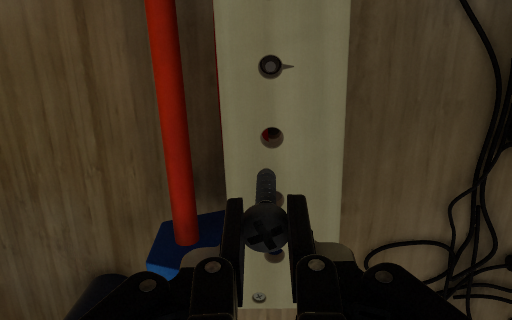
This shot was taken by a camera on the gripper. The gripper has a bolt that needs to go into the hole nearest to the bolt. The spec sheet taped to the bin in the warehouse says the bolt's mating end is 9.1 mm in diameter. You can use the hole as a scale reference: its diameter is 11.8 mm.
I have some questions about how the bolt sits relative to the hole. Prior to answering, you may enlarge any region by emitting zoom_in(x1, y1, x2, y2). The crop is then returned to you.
zoom_in(220, 130, 320, 230)
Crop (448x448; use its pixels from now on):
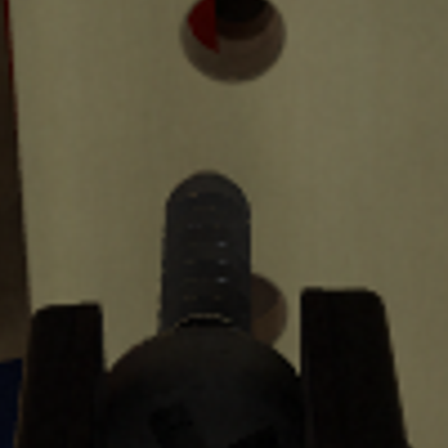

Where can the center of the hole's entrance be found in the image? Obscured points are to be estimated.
(233,35)

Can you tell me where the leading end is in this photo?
(207,191)

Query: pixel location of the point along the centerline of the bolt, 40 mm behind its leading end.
(203,405)

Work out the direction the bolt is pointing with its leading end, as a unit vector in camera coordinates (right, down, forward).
[0.03, -0.46, 0.89]

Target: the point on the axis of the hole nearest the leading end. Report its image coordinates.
(233,178)

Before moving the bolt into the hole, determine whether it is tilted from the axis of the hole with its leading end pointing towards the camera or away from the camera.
towards

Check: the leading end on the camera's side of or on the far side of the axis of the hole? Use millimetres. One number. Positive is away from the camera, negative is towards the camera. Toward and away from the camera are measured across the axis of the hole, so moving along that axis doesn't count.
1.6

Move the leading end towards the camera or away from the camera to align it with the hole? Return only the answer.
towards

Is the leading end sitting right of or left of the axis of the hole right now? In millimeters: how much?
left, 2.7 mm

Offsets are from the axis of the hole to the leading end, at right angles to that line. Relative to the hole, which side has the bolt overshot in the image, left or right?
Left

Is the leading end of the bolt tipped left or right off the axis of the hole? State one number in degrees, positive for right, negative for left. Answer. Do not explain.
0
